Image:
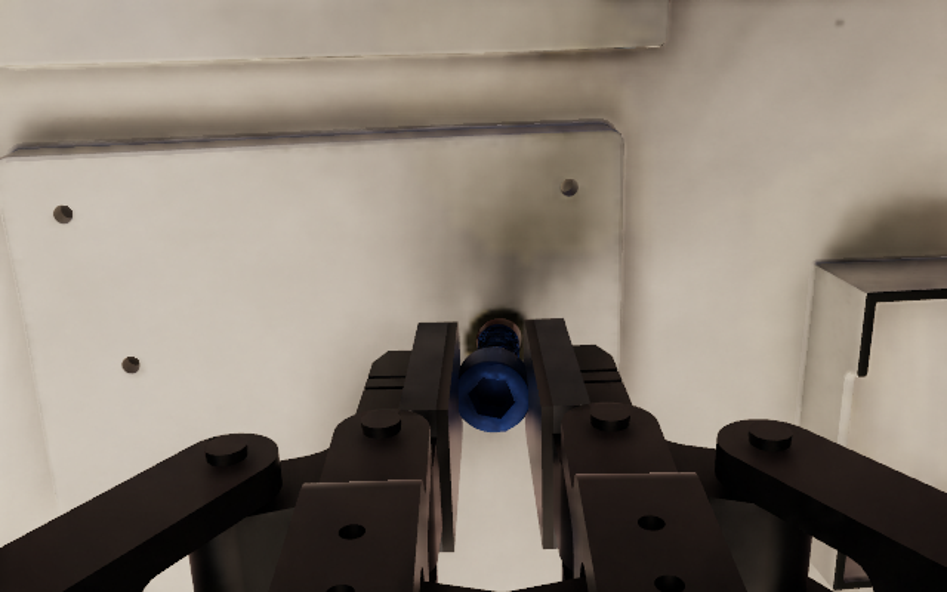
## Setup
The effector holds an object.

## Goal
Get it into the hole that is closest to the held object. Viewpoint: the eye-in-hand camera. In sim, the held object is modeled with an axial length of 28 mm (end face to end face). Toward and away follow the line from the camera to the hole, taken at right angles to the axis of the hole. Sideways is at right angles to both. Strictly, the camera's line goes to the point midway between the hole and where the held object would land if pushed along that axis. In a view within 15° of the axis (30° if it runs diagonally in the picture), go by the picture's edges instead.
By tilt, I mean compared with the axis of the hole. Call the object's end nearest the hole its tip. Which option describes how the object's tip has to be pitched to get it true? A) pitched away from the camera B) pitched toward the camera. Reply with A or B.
B
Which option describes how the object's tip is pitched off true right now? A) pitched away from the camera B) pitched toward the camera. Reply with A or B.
A
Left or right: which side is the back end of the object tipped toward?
Left
